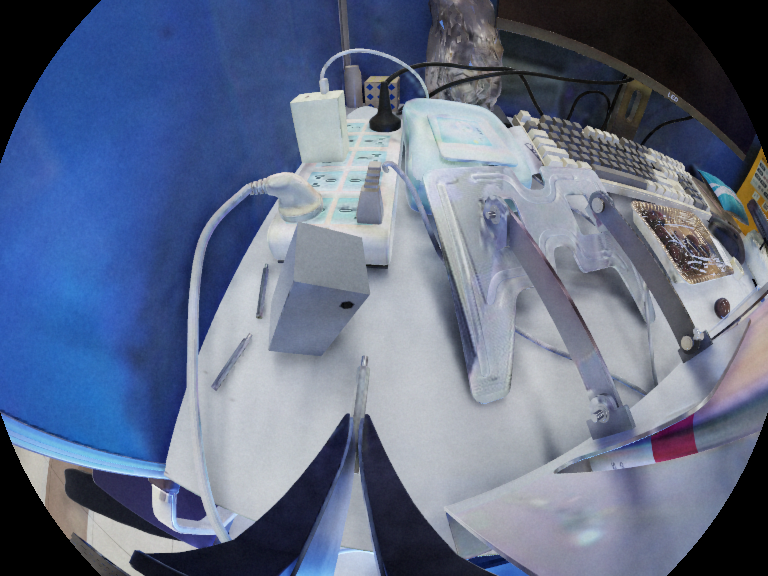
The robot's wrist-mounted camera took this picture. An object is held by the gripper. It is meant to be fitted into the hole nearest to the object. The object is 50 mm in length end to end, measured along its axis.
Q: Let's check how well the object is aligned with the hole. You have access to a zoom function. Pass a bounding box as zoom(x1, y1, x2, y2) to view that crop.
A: zoom(260, 270, 410, 420)
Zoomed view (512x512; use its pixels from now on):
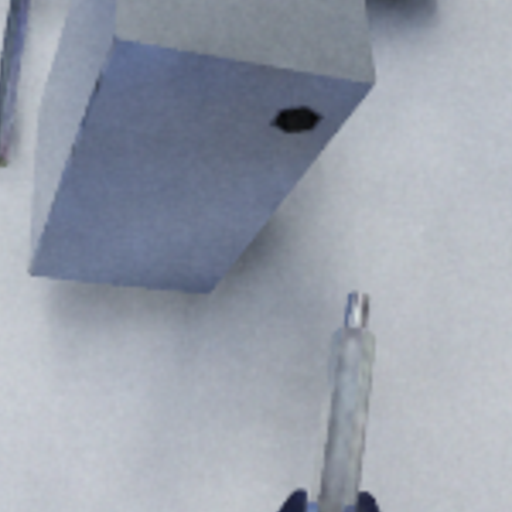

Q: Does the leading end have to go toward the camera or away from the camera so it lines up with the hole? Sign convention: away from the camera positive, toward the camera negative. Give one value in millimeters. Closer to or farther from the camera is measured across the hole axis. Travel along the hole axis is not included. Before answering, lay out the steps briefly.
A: Leading end at (359, 297), hole at (296, 120)
Gap along the axis ≈ 24.2 mm
Pushed straight in, it lands at (338, 135)
Its miss has a component of 19.5 px away from the camera
Scale that way ≈ 3.85 px/mm
Offset = 19.5 / 3.85 = 5.1 mm
Final answer: -5.1

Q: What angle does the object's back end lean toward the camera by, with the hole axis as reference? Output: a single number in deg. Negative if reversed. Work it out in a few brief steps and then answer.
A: If it were straight, the object would be seen about 69° from end-on
It's seen about 62° from end-on
Its back end leans 69 - 62 = 7° toward the camera, so its leading end points away from the camera
Final answer: 7

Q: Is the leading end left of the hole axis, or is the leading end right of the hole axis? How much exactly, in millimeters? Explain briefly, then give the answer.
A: Leading end at (359, 297), hole at (296, 120)
Gap along the axis ≈ 24.2 mm
Pushed straight in, it lands at (338, 135)
Its miss has a component of 40.0 px right
Scale that way ≈ 7.31 px/mm
Offset = 40.0 / 7.31 = 5.5 mm
Final answer: right, 5.5 mm

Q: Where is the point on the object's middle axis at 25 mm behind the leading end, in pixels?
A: (335, 484)

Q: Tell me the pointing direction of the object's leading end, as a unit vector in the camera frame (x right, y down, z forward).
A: [0.08, -0.73, 0.68]

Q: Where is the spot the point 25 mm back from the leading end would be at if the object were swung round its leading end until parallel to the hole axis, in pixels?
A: (386, 489)

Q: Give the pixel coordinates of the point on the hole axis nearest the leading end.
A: (313, 287)
